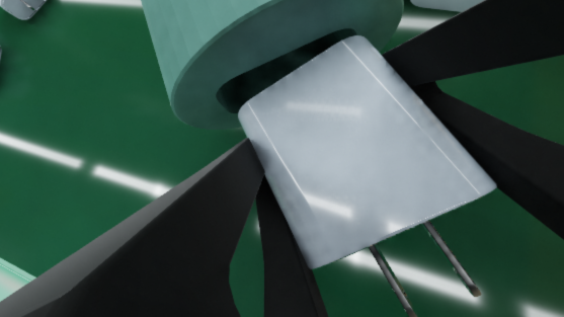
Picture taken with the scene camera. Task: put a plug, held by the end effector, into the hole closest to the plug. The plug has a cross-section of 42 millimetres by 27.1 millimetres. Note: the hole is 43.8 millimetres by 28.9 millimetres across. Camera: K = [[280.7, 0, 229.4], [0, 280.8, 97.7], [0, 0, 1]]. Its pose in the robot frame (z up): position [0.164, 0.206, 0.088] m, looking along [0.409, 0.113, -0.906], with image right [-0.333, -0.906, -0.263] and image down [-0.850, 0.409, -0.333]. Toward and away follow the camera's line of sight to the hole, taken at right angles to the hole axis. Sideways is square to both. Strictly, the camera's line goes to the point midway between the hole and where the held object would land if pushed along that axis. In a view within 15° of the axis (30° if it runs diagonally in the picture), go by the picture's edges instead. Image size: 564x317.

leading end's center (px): (302, 87)
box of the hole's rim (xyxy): [217, 29, 356, 113]
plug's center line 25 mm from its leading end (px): (350, 160)
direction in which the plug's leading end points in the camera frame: [-0.37, -0.79, 0.49]
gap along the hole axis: 4.7 mm
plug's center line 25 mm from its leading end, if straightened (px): (343, 164)

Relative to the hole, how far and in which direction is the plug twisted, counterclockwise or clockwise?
It's twisted 11° counterclockwise.

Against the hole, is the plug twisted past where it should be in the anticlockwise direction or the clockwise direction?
anticlockwise

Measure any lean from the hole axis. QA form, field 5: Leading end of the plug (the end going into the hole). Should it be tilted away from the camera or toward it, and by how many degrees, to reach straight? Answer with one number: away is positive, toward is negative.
-4°

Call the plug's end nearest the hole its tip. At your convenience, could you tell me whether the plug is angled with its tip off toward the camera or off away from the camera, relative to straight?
Away

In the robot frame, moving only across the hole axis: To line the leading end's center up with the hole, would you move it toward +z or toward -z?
+z

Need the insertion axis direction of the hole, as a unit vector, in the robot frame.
[1.00, 0.00, 0.00]

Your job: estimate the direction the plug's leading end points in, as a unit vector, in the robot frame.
[0.99, 0.07, -0.08]

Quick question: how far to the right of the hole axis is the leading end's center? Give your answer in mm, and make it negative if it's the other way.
3.0

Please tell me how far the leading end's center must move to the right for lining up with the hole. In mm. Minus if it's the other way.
-3.0

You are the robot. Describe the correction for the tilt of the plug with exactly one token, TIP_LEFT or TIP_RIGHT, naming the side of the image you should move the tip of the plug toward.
TIP_RIGHT

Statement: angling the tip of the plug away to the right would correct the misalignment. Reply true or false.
true

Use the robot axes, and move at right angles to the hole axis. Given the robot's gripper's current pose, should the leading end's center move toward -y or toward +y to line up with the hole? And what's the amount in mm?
3.2 mm +y

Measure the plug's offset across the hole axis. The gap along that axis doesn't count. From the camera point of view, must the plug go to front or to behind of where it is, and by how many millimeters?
To front, 1.7 mm

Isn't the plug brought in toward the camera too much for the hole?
No

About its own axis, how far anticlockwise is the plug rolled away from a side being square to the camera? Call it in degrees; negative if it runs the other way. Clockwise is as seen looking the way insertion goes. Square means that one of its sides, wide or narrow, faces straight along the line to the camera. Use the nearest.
1
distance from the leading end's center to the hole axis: 3.4 mm
